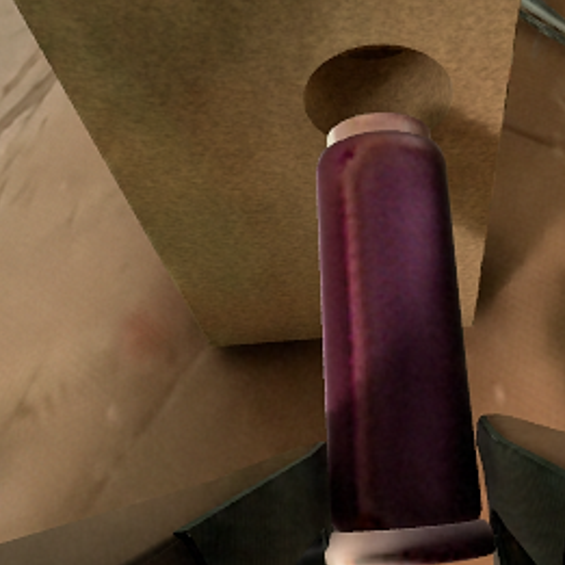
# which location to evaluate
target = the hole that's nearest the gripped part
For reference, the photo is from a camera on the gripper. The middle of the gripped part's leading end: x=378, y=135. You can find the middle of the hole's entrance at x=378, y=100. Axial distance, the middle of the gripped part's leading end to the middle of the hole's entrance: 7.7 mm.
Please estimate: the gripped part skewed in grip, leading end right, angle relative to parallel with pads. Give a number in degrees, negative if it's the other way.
+2

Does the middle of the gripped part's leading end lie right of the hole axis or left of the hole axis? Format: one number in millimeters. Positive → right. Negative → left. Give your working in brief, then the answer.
Leading end at x=378, y=135, hole at x=378, y=100
Gap along the axis ≈ 7.7 mm
Pushed straight in, it lands at x=375, y=98
Its miss has a component of 2.8 px left
Scale that way ≈ 6.17 px/mm
Offset = 2.8 / 6.17 = 0.5 mm
Answer: -0.5

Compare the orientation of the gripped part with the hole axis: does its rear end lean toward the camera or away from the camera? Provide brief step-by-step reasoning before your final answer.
If it were straight, the gripped part would be seen about 50° from end-on
It's seen about 64° from end-on
Its rear end leans 64 - 50 = 14° away from the camera, so its leading end points toward the camera
Answer: Away
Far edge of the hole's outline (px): x=382, y=148
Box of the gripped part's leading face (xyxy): [327, 110, 430, 157]
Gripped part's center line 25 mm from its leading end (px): x=390, y=289
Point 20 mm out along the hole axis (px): x=387, y=200
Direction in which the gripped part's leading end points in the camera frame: [-0.08, -0.95, 0.31]
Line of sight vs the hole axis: 47°
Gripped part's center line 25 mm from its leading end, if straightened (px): x=389, y=273
